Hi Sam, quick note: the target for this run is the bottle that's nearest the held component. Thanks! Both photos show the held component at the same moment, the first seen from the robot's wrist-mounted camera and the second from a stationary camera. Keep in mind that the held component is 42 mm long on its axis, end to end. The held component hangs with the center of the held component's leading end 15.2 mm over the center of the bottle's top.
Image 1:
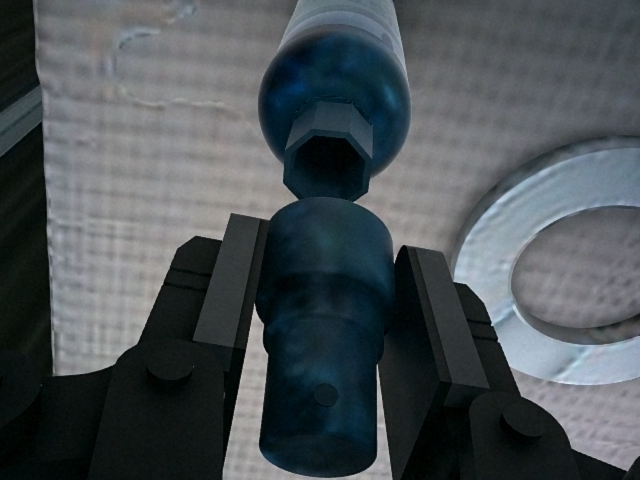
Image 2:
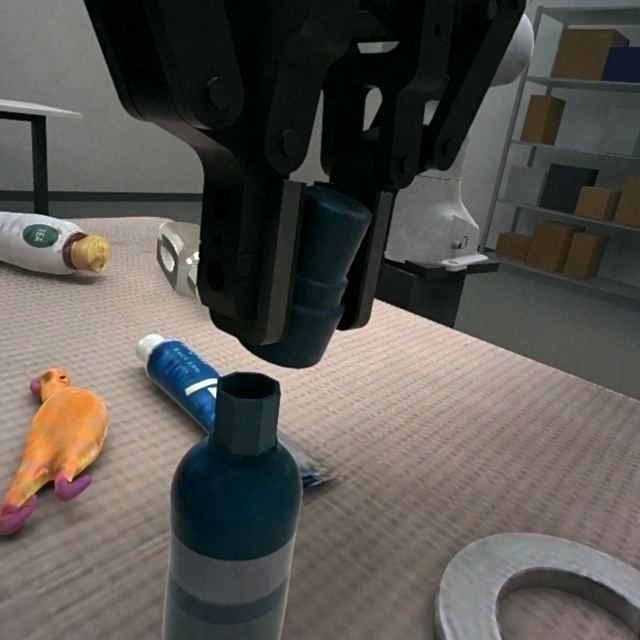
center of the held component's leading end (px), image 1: [328, 241]
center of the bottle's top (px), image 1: [326, 172]
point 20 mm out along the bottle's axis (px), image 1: [320, 221]
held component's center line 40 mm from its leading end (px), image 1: [311, 442]
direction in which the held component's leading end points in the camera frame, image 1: [0.07, -0.73, 0.68]
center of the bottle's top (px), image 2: [249, 385]
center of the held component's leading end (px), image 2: [278, 342]
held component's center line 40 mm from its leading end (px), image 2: [331, 205]
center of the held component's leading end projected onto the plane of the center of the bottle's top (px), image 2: [272, 393]
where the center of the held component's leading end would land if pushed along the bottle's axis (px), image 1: [332, 203]
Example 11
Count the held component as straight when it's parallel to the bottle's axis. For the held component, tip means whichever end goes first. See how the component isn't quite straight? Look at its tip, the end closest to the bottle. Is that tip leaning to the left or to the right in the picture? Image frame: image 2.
Left
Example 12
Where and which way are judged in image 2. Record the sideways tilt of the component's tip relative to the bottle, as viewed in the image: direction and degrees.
Left, 12°
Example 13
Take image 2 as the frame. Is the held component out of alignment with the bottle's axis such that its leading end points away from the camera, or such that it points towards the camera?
away
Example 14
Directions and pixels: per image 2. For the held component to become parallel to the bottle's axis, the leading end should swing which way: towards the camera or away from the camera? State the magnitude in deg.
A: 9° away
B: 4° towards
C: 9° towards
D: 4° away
C
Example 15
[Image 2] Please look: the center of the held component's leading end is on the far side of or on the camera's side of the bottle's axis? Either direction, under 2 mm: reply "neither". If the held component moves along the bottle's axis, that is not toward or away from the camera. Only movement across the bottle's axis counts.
camera's side
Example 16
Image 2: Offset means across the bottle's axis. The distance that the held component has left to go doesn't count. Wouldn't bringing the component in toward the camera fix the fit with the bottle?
No
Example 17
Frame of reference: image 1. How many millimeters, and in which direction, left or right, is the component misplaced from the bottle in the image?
2.0 mm, right
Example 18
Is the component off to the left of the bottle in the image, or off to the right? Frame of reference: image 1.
It's off to the right.
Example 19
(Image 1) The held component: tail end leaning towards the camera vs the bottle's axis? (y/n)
no
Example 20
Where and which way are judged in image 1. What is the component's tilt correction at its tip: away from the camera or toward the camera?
The tip needs 15° away from the camera.
